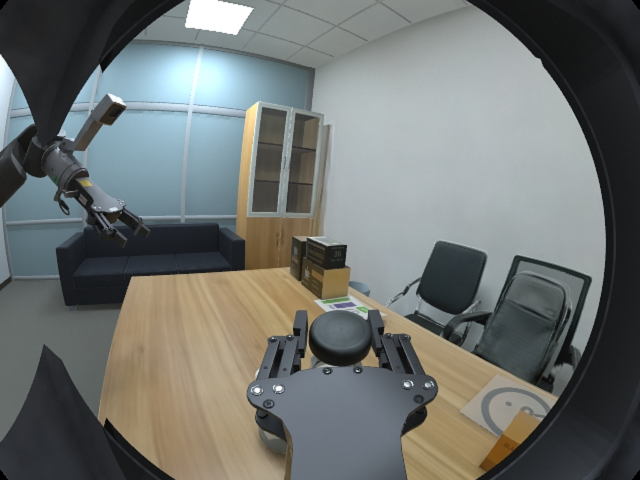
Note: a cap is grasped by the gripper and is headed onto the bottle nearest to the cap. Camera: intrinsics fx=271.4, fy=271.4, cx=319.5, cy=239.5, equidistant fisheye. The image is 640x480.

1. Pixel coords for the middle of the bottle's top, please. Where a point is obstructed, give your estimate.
(336, 361)
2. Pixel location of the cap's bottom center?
(339, 342)
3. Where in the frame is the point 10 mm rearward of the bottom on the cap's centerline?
(341, 332)
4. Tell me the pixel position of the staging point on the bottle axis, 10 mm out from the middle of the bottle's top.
(338, 350)
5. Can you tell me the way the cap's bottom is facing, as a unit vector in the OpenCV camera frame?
[-0.03, 0.88, 0.47]
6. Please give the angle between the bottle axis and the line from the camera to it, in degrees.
53.7°
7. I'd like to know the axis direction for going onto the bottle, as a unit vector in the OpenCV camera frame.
[-0.09, 0.98, 0.19]
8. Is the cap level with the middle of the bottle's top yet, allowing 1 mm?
no
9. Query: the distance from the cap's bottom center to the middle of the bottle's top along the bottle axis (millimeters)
16 mm
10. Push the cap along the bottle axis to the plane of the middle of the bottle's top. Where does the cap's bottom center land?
(337, 361)
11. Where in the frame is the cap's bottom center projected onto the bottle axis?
(339, 342)
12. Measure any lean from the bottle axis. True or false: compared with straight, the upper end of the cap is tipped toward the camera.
True
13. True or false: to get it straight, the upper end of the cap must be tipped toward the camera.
False
